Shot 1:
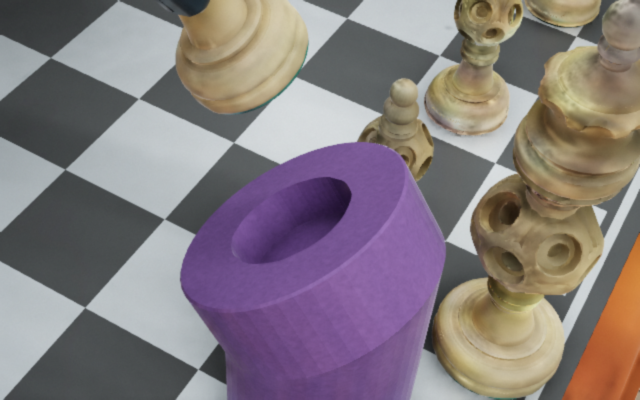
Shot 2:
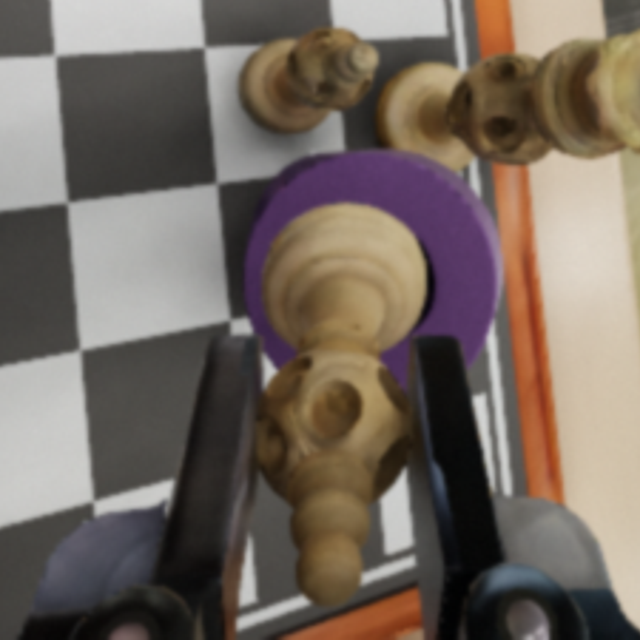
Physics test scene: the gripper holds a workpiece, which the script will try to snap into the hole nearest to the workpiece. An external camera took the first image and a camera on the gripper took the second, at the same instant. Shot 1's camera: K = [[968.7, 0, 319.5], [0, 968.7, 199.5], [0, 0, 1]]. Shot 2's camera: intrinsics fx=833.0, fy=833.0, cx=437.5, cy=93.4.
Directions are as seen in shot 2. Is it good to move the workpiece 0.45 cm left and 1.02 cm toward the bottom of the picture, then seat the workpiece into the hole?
No. Tilt the workpiece's rear end 11° left and 20° toward the top of the picture, pivoting on its leading end. Then make that move, and guide it straight in.
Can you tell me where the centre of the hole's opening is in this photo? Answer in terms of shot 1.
(290, 219)
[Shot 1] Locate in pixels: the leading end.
(252, 62)
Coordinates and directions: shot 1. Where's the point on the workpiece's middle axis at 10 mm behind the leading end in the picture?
(227, 34)
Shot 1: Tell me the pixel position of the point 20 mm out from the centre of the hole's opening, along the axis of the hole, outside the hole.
(248, 151)
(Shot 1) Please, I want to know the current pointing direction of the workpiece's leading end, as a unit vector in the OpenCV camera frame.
[0.47, 0.48, 0.74]
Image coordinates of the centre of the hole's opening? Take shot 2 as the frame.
(366, 283)
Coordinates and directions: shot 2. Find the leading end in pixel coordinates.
(345, 268)
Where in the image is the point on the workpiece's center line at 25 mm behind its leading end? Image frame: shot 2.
(339, 350)
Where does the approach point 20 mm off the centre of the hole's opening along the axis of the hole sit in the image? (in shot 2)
(344, 302)
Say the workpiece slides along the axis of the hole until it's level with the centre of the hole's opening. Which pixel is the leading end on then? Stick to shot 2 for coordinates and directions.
(385, 239)
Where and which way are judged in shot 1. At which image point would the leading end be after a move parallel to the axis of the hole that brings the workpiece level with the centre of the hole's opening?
(327, 192)
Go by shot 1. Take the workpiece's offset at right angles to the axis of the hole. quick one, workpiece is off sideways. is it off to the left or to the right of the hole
to the right
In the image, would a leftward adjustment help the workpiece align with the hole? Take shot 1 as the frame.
Yes
